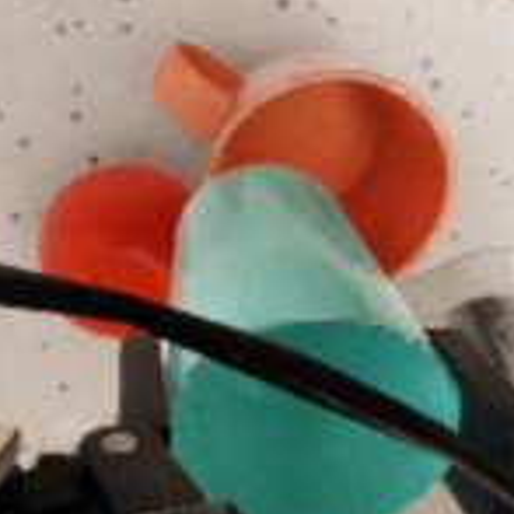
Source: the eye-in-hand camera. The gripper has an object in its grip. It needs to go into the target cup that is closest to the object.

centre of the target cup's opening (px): (328, 195)
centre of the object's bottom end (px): (259, 237)
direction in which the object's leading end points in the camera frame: [-0.02, -0.53, 0.85]
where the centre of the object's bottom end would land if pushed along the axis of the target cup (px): (254, 216)

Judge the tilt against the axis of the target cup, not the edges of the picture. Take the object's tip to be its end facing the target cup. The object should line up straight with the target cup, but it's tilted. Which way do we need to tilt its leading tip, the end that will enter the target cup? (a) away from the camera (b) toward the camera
a

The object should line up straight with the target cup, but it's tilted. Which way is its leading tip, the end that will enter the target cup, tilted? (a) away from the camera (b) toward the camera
b

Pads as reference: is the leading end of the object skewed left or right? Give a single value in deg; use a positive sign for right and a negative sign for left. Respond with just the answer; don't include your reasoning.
+1
